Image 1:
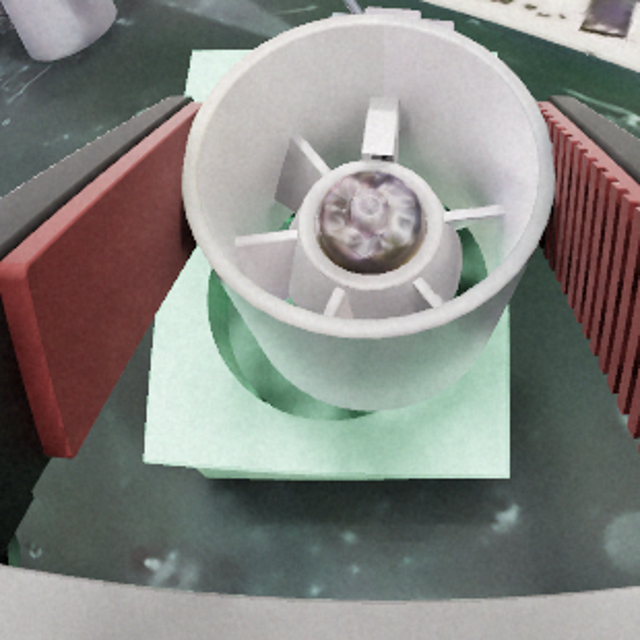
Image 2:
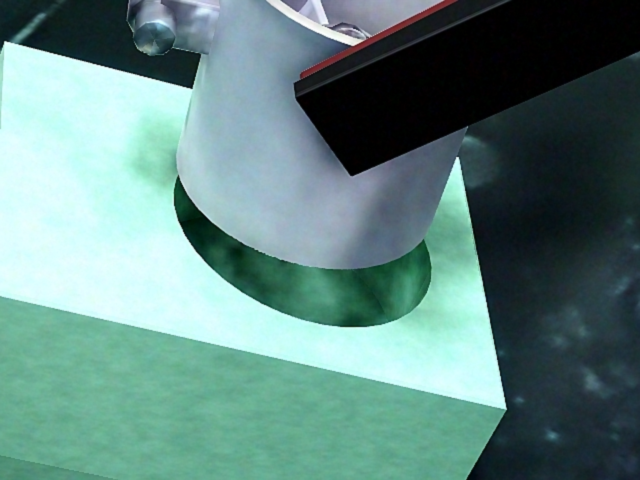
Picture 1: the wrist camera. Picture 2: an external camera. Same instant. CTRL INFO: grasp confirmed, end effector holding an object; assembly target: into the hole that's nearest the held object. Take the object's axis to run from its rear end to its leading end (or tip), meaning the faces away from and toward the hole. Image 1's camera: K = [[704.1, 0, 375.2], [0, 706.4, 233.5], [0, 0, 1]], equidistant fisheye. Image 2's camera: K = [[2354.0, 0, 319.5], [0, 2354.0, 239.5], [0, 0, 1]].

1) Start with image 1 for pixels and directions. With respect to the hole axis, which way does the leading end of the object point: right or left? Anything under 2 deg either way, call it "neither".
neither

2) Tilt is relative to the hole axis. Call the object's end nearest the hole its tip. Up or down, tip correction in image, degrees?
Up 6°

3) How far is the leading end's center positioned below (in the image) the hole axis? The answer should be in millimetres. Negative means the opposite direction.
-0.5

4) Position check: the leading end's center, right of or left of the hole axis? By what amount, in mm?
Right, 9.9 mm

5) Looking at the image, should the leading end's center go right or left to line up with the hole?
Left
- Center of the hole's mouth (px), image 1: x=330, y=293
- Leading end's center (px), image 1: x=373, y=285
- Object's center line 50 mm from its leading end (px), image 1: x=368, y=169
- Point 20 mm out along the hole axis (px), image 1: x=322, y=269
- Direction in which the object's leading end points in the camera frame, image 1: [0.01, 0.42, 0.91]
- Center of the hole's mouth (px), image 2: x=304, y=230
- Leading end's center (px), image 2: x=305, y=182
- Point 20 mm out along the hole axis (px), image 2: x=338, y=158
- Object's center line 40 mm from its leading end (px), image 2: x=353, y=29
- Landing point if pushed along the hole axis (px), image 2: x=297, y=199
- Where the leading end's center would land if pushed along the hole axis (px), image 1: x=373, y=291

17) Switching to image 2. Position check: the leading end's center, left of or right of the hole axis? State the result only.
Left

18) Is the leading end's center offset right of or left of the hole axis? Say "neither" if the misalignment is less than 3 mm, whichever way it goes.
Left
